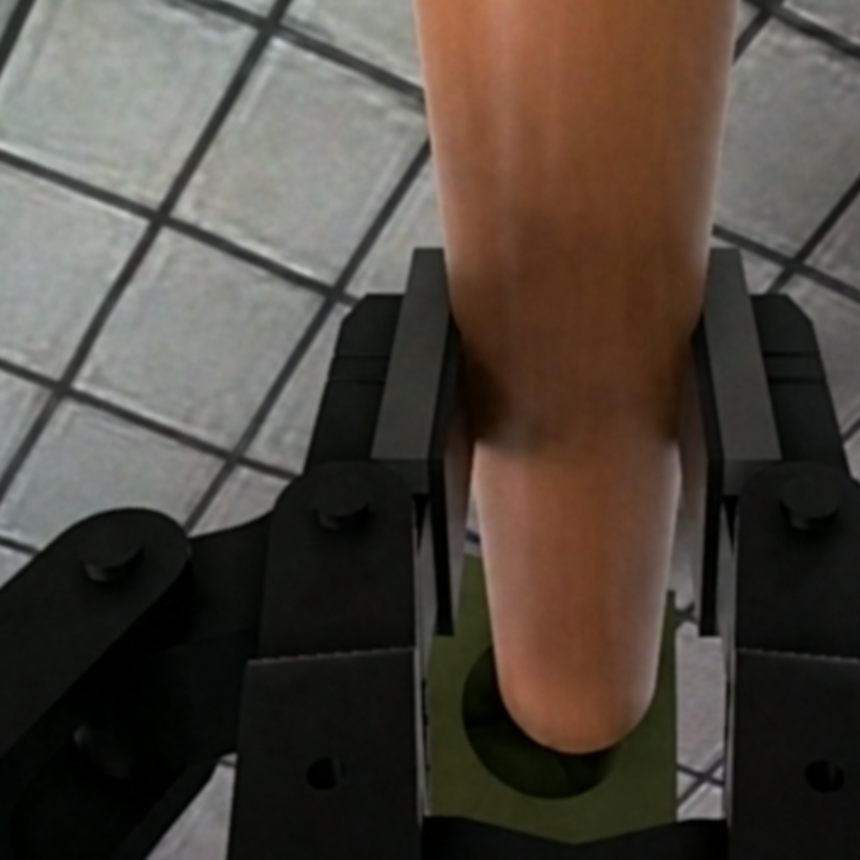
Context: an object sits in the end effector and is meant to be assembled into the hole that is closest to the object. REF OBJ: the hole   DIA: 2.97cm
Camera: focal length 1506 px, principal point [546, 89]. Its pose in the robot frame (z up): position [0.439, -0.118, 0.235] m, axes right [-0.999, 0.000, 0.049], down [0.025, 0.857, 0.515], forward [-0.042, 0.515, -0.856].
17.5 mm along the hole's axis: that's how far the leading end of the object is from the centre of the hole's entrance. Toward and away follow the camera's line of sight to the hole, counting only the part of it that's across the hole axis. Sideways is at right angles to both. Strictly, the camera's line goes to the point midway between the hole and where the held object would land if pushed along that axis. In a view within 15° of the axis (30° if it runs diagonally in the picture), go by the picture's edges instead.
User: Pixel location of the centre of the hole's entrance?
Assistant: [545, 711]

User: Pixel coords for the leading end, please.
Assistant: [576, 672]

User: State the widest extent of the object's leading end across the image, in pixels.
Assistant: 160 px

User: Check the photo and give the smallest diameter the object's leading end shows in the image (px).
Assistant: 155 px

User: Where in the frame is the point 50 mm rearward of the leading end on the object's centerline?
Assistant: [578, 556]

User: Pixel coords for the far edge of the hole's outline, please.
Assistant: [581, 643]

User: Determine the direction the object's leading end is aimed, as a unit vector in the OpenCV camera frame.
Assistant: [0.01, 0.63, 0.78]

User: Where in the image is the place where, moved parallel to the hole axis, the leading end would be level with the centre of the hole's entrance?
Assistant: [552, 718]

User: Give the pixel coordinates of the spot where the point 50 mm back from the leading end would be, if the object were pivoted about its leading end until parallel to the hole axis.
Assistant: [661, 513]

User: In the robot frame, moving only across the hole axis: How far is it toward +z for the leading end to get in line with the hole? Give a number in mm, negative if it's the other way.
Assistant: -1

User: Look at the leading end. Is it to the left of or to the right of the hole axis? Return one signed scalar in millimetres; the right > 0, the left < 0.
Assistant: 2

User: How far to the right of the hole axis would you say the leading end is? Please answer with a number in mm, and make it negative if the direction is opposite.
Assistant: 2

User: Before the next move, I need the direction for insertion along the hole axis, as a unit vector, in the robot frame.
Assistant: [0.22, 0.95, -0.21]

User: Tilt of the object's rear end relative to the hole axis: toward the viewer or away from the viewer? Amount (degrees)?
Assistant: Toward, 14 deg

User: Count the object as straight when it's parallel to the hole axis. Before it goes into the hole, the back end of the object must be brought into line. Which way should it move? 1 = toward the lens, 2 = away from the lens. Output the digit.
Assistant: 2

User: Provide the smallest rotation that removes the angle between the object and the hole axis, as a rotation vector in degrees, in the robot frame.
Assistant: [7, -5, -14]

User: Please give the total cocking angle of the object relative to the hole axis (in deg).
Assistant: 16 deg
